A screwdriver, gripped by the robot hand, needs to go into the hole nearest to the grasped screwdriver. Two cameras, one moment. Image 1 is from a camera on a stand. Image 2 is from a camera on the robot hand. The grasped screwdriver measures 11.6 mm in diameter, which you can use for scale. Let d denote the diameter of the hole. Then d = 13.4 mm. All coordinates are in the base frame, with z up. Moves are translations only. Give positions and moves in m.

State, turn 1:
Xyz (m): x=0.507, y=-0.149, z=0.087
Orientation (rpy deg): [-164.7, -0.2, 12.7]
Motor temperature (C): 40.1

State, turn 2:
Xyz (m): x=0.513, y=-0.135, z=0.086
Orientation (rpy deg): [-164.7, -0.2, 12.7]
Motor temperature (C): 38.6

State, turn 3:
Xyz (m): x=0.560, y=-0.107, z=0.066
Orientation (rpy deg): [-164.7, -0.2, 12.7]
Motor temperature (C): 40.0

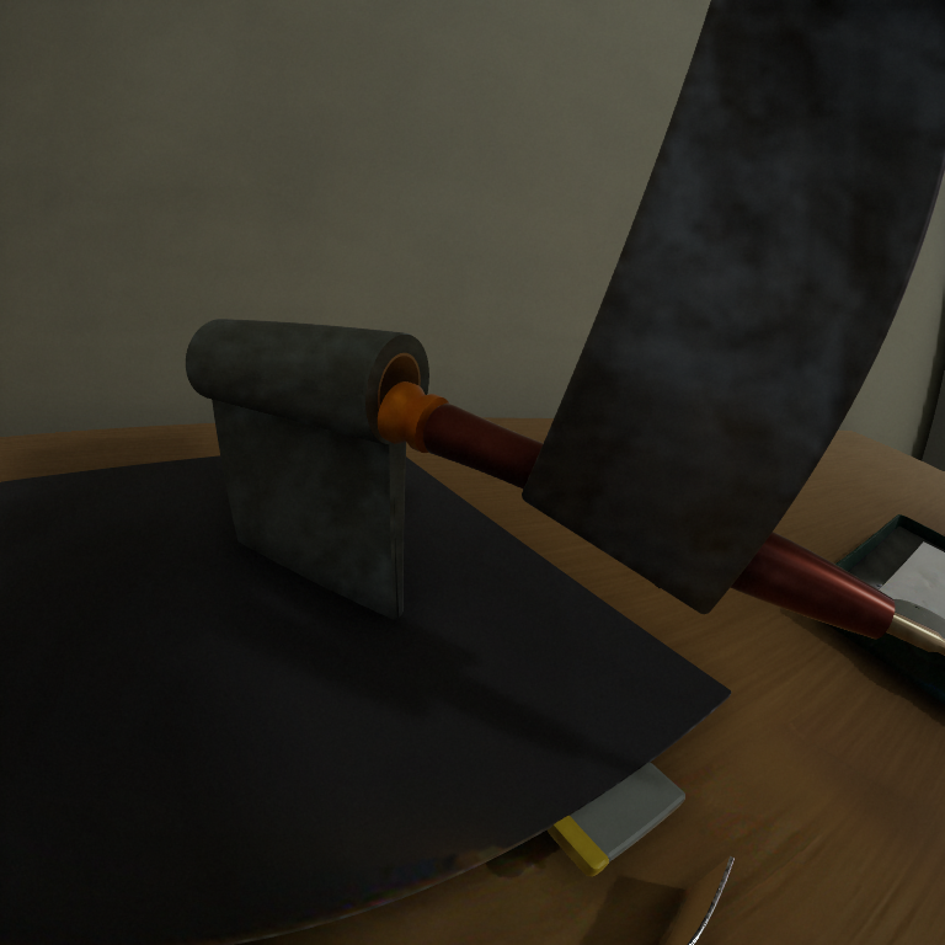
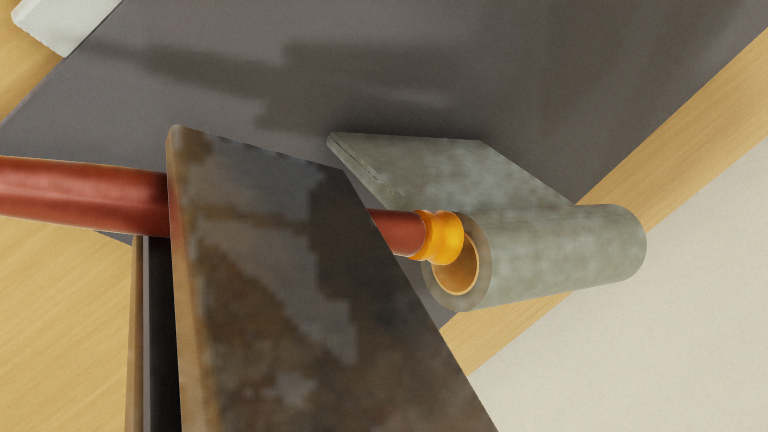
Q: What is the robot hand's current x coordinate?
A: 0.560 m

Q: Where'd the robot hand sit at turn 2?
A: x=0.513, y=-0.135, z=0.086
